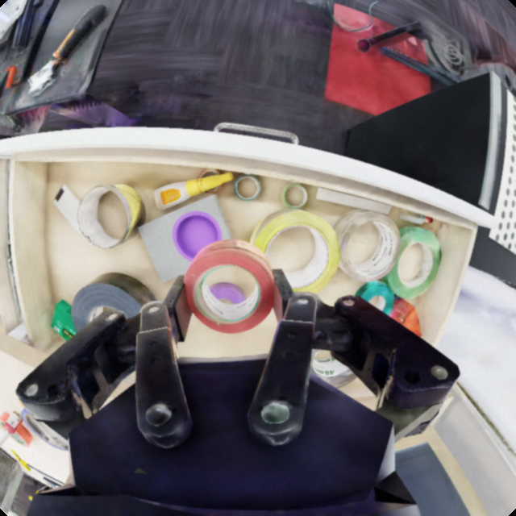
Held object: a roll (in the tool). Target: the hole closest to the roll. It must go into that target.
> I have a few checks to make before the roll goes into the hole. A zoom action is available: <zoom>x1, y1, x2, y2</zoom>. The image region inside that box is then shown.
<zoom>160, 160, 350, 350</zoom>
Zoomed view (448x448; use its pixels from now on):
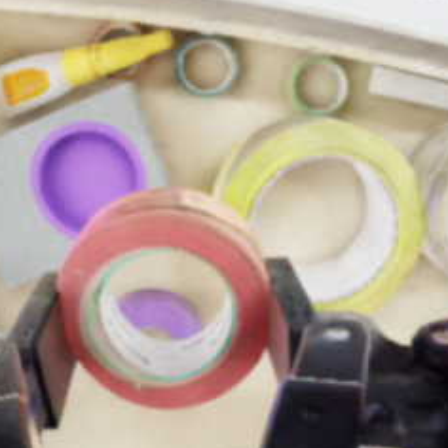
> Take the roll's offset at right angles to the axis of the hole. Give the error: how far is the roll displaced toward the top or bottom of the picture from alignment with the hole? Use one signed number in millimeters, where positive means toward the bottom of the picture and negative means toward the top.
-6 mm
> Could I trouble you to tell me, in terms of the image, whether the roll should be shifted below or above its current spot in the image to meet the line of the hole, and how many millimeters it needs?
Below, 6 mm
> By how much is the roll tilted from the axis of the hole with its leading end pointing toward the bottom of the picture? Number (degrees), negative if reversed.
-4
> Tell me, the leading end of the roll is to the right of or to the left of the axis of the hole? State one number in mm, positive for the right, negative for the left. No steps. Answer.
51
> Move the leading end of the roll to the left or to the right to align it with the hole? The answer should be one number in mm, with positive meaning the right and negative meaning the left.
-51
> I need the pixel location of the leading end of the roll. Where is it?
[168, 286]
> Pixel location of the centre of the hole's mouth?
[87, 183]
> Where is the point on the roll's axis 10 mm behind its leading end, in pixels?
[167, 304]
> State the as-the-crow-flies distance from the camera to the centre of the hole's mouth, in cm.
31.6 cm
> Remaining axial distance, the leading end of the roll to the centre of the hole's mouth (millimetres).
Unclear from this far: roughly 154 to 187 mm. A closer look would settle it.
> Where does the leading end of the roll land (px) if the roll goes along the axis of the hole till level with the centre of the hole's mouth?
[182, 170]
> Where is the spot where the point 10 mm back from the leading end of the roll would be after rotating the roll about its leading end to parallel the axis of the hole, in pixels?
[166, 301]
